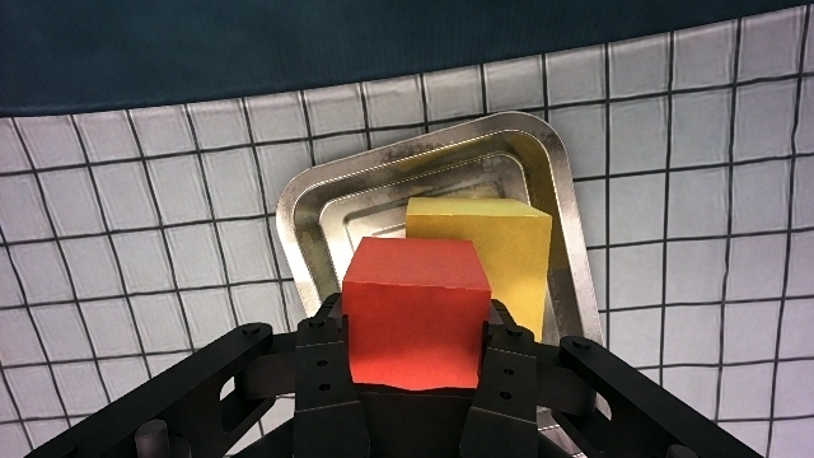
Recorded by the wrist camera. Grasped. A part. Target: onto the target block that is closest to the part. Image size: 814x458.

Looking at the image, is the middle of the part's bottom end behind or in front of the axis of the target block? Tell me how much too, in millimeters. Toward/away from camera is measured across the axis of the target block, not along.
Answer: In front, 6.5 mm

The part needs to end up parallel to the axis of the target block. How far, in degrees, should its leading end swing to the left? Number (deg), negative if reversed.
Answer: +1

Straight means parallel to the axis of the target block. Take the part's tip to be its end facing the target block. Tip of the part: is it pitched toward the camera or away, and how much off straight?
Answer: Toward, 6°

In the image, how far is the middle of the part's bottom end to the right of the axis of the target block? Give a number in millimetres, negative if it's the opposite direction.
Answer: -28.3
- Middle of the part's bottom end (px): [415, 286]
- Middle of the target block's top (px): [475, 284]
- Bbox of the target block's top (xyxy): [403, 213, 553, 351]
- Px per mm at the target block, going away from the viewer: 1.9
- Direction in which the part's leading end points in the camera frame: [0.03, -0.31, 0.95]
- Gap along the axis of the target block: 4.3 mm
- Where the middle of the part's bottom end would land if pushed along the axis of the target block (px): [415, 283]
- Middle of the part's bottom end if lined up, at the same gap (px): [476, 287]
